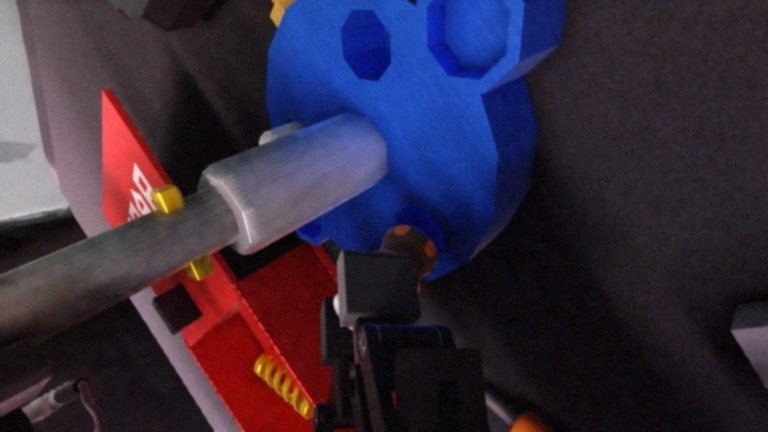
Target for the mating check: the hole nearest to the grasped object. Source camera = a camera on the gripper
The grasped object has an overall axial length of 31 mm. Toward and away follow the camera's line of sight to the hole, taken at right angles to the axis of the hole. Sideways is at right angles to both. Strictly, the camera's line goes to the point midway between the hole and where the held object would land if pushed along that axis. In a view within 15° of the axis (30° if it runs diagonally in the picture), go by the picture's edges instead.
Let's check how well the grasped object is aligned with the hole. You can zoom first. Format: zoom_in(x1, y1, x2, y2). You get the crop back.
zoom_in(360, 180, 470, 290)
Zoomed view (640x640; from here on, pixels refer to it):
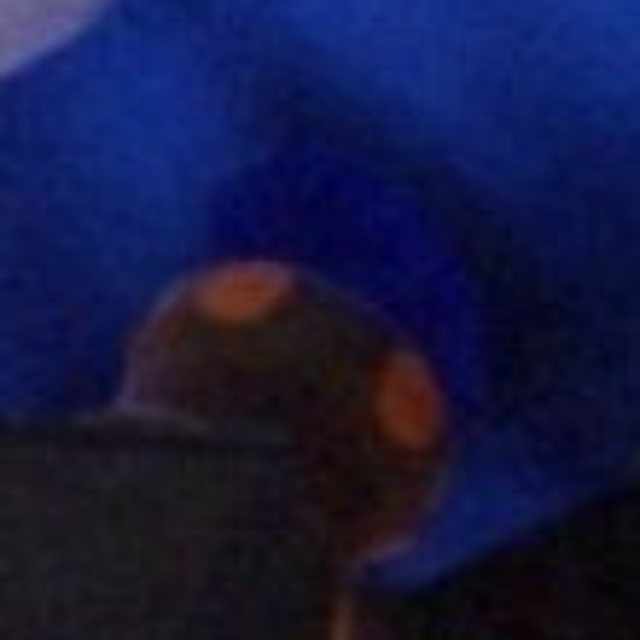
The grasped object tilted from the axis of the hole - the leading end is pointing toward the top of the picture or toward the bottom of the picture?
up
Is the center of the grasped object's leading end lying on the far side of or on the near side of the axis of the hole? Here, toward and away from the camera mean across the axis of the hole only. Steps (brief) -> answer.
Leading end at (310, 383), hole at (340, 302)
Gap along the axis ≈ 6.3 mm
Pushed straight in, it lands at (380, 330)
Its miss has a component of 14.6 px to the near side
Scale that way ≈ 11.97 px/mm
Offset = 14.6 / 11.97 = 1.2 mm
Answer: near side
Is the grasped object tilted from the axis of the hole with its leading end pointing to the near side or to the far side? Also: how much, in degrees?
far side, 2 degrees
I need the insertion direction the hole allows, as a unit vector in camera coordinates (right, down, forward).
[0.66, -0.42, 0.63]
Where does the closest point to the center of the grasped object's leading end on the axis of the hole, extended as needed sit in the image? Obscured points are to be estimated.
(270, 353)
